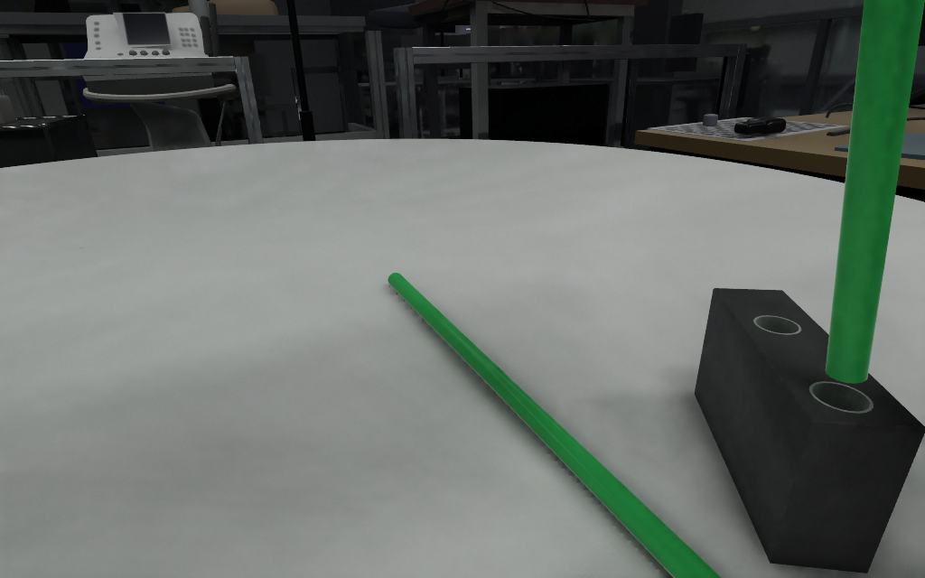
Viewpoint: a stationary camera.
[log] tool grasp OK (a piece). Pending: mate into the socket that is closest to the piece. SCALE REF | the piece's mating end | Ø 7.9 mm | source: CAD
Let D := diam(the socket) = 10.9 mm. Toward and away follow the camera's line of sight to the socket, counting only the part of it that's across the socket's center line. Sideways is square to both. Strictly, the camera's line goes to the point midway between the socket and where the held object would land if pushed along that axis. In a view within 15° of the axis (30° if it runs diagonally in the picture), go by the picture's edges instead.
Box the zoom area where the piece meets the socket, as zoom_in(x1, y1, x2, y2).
zoom_in(715, 250, 925, 460)
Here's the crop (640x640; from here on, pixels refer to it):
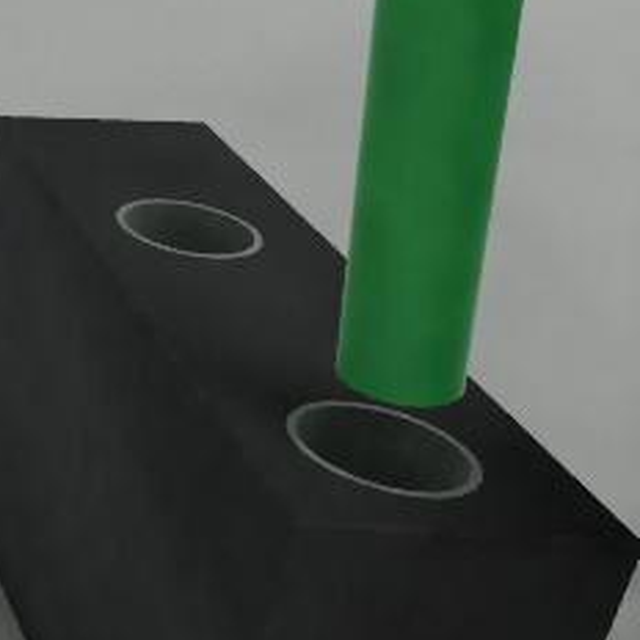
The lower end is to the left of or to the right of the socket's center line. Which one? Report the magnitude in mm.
Left, 0.3 mm
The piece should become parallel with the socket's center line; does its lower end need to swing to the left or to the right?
Left
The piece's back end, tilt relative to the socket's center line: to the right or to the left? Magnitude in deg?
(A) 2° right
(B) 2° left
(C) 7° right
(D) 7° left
D
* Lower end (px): (399, 377)
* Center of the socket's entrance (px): (382, 447)
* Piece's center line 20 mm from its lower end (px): (432, 124)
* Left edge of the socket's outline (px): (296, 420)
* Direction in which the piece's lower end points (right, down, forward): [0.15, 0.92, 0.36]
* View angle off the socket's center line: 61°
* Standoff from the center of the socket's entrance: 6.0 mm
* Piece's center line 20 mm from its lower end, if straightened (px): (478, 125)
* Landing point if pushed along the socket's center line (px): (377, 446)
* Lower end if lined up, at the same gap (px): (404, 378)
